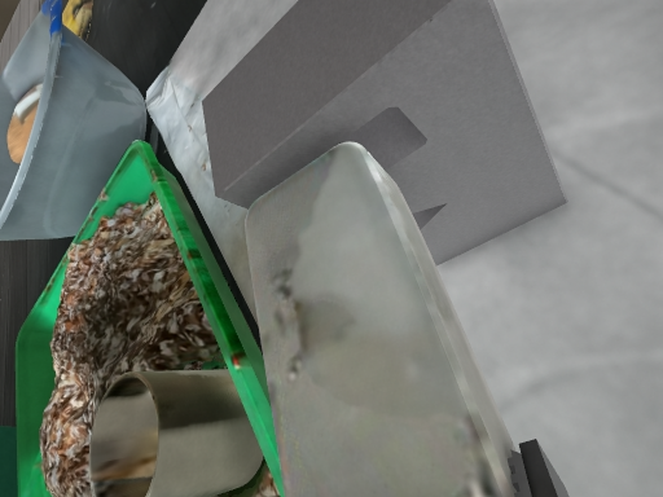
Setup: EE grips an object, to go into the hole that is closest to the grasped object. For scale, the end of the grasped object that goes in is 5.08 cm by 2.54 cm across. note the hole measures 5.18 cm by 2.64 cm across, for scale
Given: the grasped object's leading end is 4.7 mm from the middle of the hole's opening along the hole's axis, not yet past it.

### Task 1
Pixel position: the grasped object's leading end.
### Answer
(315, 188)

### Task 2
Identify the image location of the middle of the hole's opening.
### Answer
(350, 167)

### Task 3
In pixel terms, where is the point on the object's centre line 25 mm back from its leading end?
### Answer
(331, 247)

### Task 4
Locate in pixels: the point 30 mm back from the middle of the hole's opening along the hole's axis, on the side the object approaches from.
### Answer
(375, 239)

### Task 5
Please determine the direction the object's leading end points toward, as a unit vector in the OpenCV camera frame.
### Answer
[-0.23, -0.83, 0.51]

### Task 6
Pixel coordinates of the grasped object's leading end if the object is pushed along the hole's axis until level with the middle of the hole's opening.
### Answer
(312, 178)

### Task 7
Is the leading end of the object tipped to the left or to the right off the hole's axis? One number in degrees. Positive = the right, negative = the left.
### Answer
0

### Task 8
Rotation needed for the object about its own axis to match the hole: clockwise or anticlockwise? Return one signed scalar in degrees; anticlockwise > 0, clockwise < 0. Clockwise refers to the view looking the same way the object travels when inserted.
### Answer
6

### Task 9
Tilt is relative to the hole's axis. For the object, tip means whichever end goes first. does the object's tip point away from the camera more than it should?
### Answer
yes
